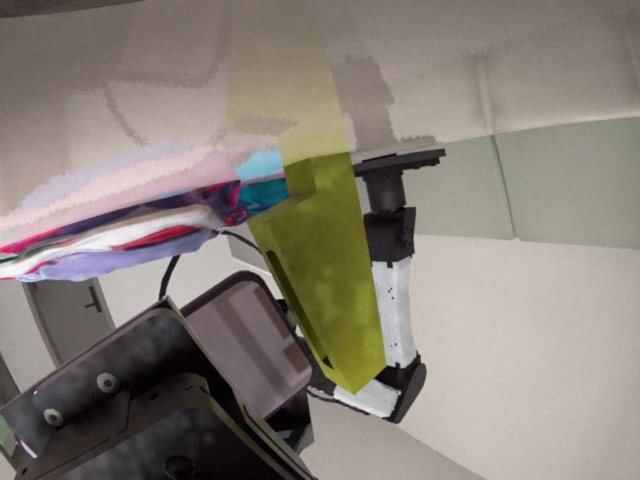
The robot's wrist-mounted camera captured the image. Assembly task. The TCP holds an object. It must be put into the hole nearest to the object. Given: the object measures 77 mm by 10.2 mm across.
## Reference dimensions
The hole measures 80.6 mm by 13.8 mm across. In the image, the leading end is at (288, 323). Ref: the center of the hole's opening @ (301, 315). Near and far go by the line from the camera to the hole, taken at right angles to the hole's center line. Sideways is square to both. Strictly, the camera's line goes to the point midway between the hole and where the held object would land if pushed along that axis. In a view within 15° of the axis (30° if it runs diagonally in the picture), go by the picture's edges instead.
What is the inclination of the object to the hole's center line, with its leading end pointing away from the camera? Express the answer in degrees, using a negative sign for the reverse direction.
-2

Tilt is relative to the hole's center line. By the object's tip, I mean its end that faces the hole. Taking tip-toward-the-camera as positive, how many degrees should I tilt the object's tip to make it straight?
-2 degrees

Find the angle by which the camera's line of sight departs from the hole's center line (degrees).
74 deg

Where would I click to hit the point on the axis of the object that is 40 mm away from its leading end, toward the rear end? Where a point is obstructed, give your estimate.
(227, 368)

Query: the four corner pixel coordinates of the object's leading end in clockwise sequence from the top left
(254, 270), (260, 272), (319, 369), (311, 363)

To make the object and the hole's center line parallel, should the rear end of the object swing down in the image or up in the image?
up

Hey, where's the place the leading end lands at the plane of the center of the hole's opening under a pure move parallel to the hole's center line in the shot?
(301, 314)
